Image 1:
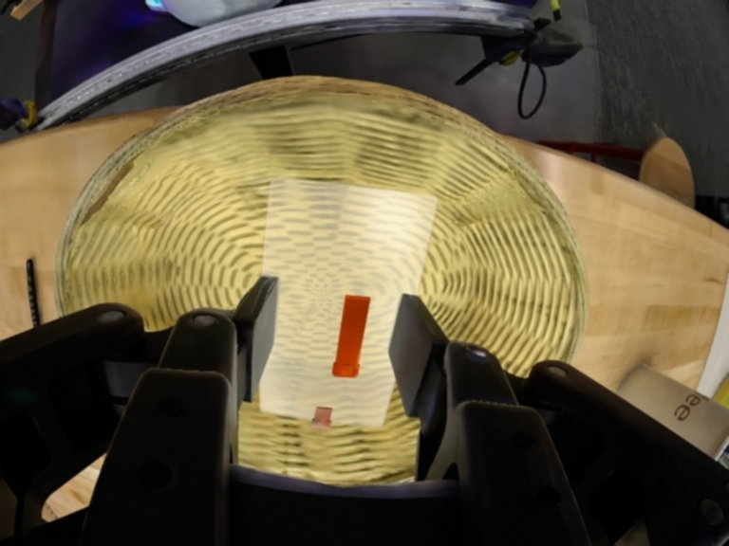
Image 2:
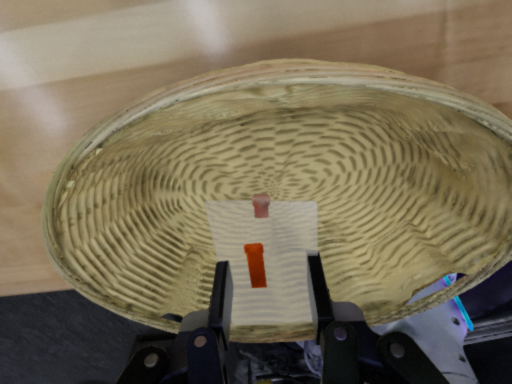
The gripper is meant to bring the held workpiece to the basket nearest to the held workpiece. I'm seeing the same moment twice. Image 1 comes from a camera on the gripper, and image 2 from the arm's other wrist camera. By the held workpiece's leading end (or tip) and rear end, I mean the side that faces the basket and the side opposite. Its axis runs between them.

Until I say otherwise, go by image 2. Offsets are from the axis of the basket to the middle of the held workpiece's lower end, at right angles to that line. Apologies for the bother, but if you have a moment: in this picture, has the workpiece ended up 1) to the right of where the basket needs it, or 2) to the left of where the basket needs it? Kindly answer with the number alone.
2
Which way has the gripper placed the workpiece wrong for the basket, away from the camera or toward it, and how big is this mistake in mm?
Away from the camera, 11.8 mm.
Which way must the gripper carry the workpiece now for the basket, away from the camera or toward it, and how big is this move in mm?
Toward the camera, 11.8 mm.
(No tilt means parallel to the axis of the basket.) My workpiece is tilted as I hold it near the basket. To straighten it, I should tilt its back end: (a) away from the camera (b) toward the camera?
a
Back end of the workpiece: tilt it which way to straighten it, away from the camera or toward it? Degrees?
Away from the camera, 4°
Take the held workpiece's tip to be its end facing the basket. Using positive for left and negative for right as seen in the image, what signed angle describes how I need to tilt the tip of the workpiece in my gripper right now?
2°
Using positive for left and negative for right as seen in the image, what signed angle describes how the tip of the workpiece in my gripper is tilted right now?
-2°
